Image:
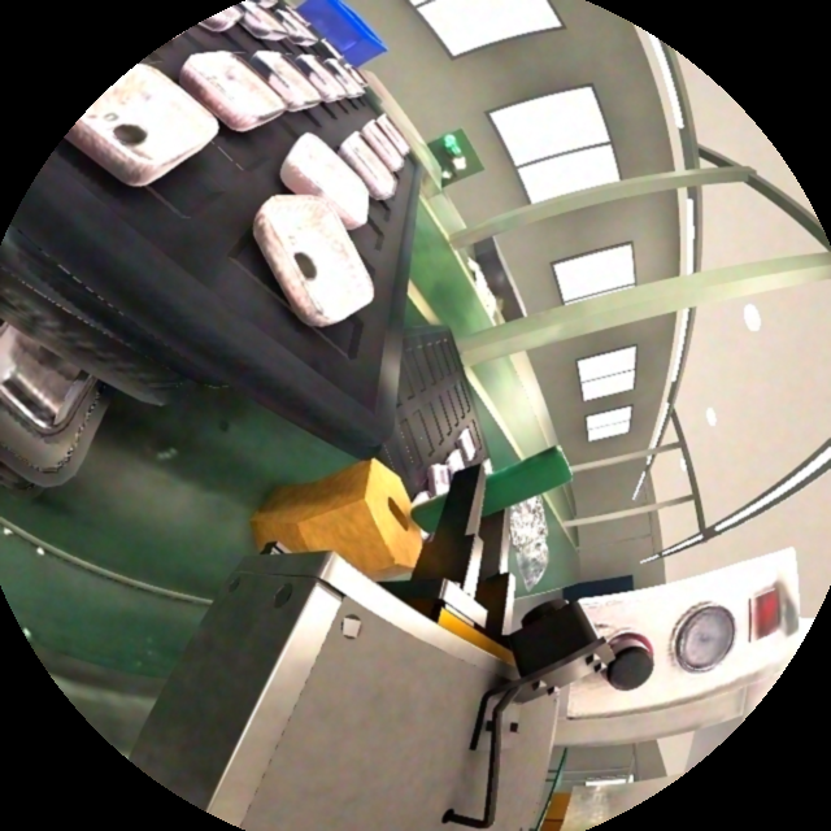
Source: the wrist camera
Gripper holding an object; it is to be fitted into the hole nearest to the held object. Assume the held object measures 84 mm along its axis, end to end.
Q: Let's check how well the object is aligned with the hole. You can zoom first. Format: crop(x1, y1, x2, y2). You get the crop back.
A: crop(320, 450, 530, 660)
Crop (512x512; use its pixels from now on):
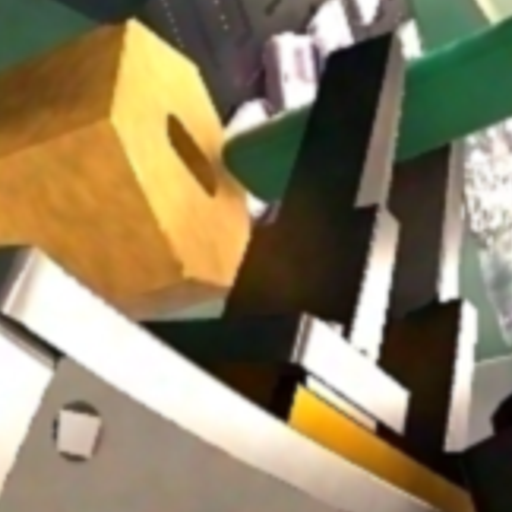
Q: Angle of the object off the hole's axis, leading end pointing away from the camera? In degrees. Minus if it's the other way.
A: 13.9
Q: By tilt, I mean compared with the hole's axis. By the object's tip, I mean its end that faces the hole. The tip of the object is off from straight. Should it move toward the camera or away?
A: toward
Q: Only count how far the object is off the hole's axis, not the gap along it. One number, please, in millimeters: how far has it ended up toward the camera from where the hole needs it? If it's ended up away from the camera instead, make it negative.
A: -17.9 mm
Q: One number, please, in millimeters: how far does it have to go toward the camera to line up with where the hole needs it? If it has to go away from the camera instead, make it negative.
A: +17.9 mm
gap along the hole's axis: 4.0 mm
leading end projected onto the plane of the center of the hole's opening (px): (229, 176)
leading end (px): (244, 171)
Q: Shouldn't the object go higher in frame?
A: Yes
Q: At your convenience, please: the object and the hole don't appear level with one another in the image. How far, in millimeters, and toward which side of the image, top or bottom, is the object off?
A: Toward the bottom, 7.0 mm
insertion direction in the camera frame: [-0.89, 0.41, 0.17]
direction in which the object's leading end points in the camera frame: [-0.81, 0.43, 0.40]
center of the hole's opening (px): (192, 156)
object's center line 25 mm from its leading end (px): (341, 137)
